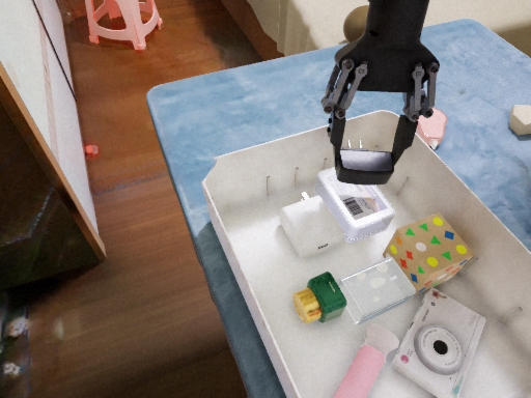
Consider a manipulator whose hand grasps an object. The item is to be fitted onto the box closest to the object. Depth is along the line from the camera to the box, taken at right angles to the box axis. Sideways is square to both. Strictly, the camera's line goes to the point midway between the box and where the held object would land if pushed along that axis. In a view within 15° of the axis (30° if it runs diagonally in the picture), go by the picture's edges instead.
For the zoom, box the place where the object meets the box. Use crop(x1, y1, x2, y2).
crop(280, 130, 430, 280)
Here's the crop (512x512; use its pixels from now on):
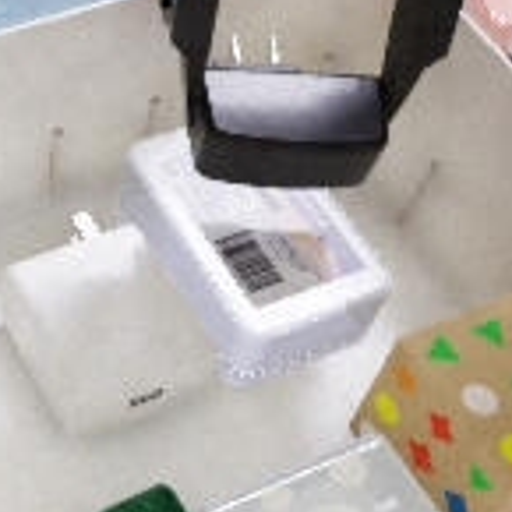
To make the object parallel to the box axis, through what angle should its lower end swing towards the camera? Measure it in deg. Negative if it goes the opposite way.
+4.1
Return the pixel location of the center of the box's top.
(256, 213)
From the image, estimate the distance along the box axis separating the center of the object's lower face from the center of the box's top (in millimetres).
31.5
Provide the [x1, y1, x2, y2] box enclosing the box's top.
[118, 100, 404, 343]
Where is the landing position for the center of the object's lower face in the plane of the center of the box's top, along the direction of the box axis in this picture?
(254, 212)
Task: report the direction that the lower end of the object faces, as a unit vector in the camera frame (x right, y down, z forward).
[-0.05, 0.54, 0.84]
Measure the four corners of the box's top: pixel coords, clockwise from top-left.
(118, 145), (260, 100), (404, 285), (251, 343)
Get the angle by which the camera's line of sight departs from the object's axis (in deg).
39.7
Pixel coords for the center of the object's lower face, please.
(276, 152)
